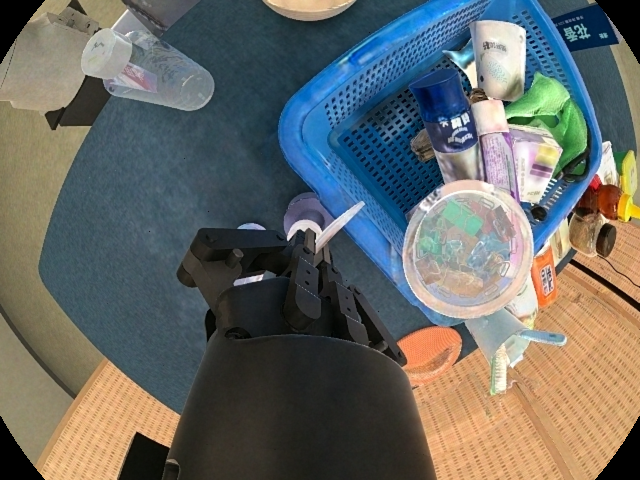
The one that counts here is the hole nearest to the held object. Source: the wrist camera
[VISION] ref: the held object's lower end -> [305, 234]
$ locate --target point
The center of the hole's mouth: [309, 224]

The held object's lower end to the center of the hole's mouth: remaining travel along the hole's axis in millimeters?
Hard to tell from this far: about 14 to 41 mm. A closer look would help.

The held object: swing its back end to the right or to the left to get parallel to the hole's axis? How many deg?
Can't tell exactly from this view: somewhere between 6 degrees left and 22 degrees right. A closer look or another angle would help.

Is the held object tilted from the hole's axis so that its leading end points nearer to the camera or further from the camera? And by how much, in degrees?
Can't tell exactly from this view: probably between 26 degrees nearer and 2 degrees further. I'd look again from closer, or from another side.
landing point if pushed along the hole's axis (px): [306, 224]
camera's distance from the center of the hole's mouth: 26.1 cm
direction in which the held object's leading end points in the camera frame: [0.03, -0.41, 0.91]
